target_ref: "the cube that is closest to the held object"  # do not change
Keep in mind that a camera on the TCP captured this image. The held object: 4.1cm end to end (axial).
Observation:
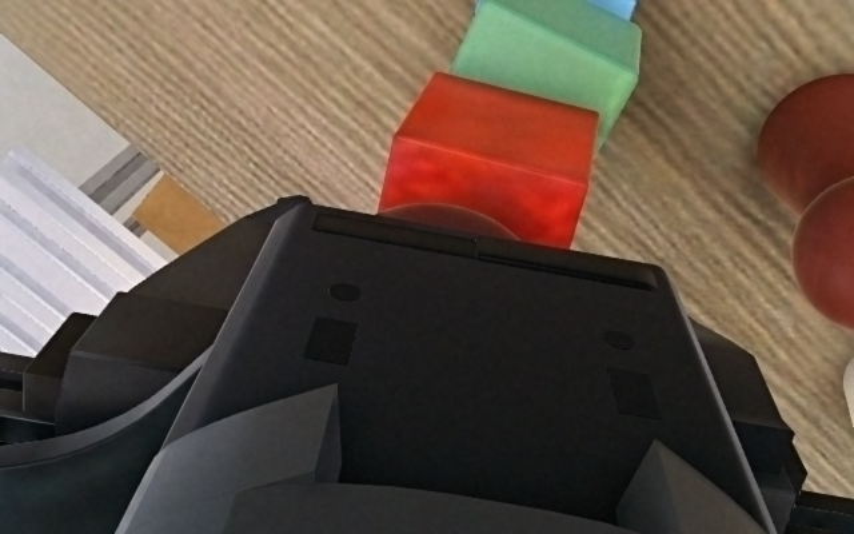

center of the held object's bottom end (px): (438, 275)
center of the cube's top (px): (469, 246)
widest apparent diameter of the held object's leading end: 208 px
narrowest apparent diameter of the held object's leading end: 144 px
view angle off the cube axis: 30°
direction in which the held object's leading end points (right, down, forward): [0.12, -0.70, 0.70]

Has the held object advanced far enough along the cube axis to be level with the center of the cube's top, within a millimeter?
no
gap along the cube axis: 9 mm
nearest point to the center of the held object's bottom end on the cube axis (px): (458, 277)
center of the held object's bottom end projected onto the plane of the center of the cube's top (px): (450, 245)

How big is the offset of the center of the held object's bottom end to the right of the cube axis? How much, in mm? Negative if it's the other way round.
-3

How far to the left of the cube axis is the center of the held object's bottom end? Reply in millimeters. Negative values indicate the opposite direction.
3

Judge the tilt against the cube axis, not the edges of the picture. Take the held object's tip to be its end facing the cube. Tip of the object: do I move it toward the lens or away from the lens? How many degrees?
Away from the lens, 13°

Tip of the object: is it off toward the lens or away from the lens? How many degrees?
Toward the lens, 13°

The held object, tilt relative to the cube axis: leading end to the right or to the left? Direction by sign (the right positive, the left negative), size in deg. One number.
-9

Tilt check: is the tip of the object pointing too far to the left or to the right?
left

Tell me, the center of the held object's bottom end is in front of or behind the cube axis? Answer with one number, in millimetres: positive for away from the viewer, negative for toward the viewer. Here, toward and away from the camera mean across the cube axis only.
1

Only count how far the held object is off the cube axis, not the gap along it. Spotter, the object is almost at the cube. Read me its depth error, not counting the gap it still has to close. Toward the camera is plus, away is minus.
-1 mm
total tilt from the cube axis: 16°
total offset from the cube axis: 3 mm
